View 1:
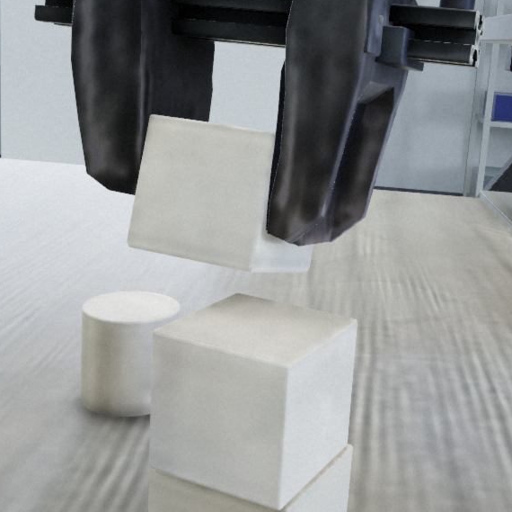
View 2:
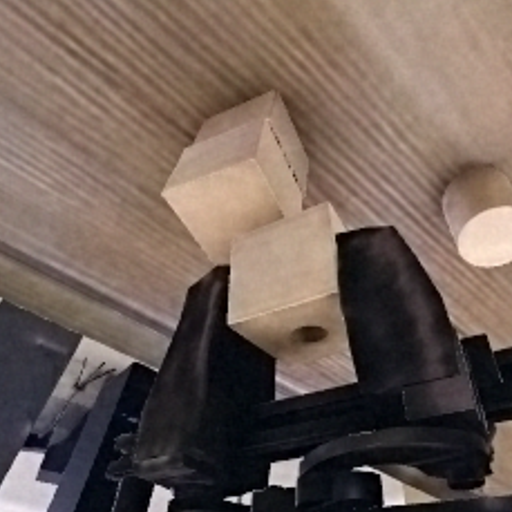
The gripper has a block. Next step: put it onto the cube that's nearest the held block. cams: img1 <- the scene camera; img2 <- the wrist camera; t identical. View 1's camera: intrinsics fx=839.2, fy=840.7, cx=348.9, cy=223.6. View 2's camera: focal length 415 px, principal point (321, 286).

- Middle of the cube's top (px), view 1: (260, 323)
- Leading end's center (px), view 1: (221, 260)
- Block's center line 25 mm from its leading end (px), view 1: (242, 145)
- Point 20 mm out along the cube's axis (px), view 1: (266, 223)
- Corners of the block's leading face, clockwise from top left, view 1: (123, 246), (197, 250), (310, 273), (251, 273)
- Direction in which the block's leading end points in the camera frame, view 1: [-0.18, 0.98, 0.00]
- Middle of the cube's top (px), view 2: (233, 220)
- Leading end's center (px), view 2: (302, 250)
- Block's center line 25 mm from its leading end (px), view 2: (307, 326)
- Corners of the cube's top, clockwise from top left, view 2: (159, 193), (254, 157), (300, 244), (217, 270)
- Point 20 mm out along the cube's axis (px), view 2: (221, 265)
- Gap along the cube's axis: 7.1 mm
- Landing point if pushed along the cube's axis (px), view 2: (303, 235)
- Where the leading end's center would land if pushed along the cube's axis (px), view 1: (220, 292)

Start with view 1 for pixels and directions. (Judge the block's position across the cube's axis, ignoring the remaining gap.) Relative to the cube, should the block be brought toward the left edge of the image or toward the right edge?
It should be brought toward the right edge.

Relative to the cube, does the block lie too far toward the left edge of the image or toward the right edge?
It lies too far toward the left edge.

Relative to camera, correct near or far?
Near

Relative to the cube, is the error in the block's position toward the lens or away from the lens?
Away from the lens

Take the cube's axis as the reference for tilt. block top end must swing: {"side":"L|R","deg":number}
{"side":"L","deg":6.9}

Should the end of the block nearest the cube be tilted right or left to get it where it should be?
right

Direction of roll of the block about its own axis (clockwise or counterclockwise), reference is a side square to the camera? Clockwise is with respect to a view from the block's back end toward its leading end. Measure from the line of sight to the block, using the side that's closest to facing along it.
Clockwise

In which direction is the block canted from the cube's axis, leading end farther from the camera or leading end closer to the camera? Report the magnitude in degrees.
Closer, 11.3°

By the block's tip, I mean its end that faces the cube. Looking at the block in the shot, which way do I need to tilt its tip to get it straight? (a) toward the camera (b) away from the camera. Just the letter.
b

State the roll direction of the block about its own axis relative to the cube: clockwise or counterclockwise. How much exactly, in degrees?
Counterclockwise, 3.4°

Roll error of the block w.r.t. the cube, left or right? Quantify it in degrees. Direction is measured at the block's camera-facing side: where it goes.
Right, 3.4°

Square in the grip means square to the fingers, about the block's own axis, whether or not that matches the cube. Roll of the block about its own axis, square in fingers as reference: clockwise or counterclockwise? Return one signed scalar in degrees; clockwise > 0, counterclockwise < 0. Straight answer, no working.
-0.9

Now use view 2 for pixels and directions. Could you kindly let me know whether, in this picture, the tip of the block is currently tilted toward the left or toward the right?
The tip is tilted toward the left.

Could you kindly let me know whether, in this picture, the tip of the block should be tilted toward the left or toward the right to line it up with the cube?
The tip should be tilted toward the right.
